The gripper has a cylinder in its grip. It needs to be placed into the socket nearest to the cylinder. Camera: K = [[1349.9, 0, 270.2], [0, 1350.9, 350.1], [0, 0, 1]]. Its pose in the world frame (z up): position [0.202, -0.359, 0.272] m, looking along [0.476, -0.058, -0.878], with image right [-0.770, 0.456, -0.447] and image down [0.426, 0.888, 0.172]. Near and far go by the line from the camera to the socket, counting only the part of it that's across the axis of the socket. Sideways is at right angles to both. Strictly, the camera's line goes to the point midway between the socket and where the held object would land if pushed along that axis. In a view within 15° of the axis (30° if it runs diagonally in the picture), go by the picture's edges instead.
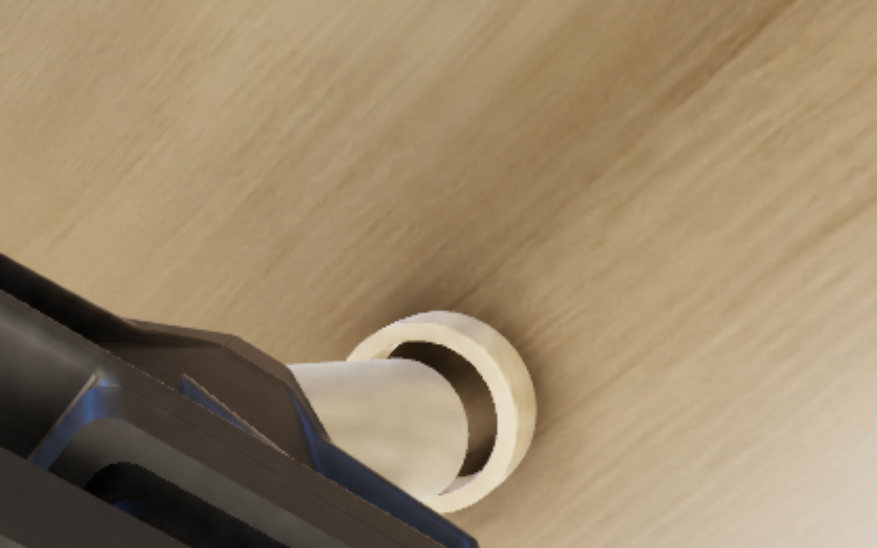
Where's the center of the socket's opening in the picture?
(421,418)
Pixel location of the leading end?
(399,431)
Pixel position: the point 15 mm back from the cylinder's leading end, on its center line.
(368,437)
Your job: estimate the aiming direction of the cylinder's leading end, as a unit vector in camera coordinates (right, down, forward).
[0.48, -0.02, 0.88]
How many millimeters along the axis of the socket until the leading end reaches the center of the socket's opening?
11.9 mm
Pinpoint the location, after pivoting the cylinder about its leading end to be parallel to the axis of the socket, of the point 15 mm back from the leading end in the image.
(370,449)
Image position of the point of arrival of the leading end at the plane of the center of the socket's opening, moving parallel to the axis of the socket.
(420,418)
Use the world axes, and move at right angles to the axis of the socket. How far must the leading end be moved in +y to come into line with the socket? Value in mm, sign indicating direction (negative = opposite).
0.1
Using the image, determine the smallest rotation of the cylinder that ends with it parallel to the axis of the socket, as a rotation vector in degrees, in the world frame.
[-8, 2, 0]
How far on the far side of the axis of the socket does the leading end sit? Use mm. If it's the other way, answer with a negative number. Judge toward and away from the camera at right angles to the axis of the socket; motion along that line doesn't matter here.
0.1
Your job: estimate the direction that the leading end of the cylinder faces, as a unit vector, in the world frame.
[0.04, 0.15, -0.99]
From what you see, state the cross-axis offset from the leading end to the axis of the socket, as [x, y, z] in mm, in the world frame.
[-0.1, 0.1, 0.0]
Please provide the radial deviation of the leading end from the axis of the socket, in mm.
0.2 mm
